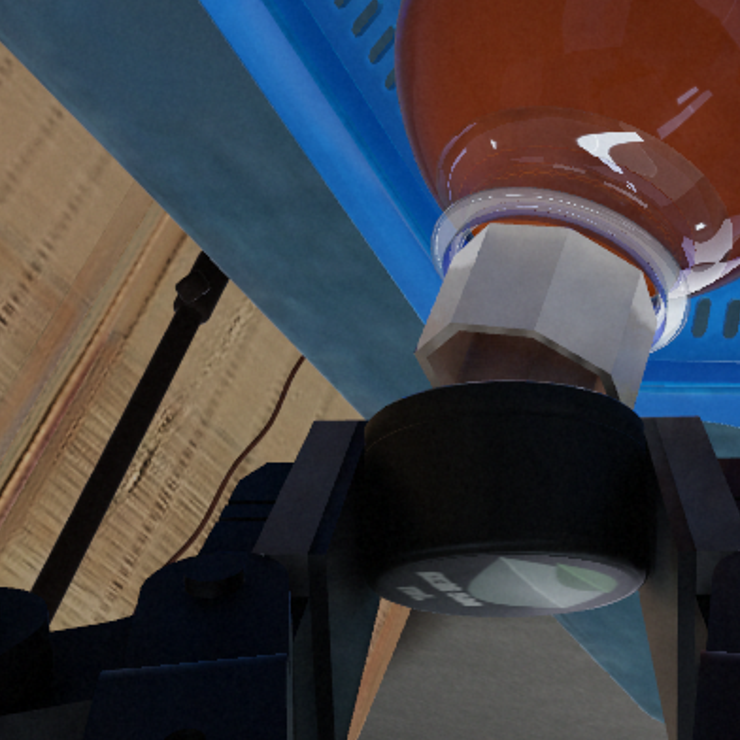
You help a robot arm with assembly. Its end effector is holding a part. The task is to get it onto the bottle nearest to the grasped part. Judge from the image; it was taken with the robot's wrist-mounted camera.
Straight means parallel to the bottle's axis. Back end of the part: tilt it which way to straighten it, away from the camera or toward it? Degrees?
Toward the camera, 6°
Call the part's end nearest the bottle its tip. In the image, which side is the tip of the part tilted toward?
Left
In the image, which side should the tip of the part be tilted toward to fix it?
Right
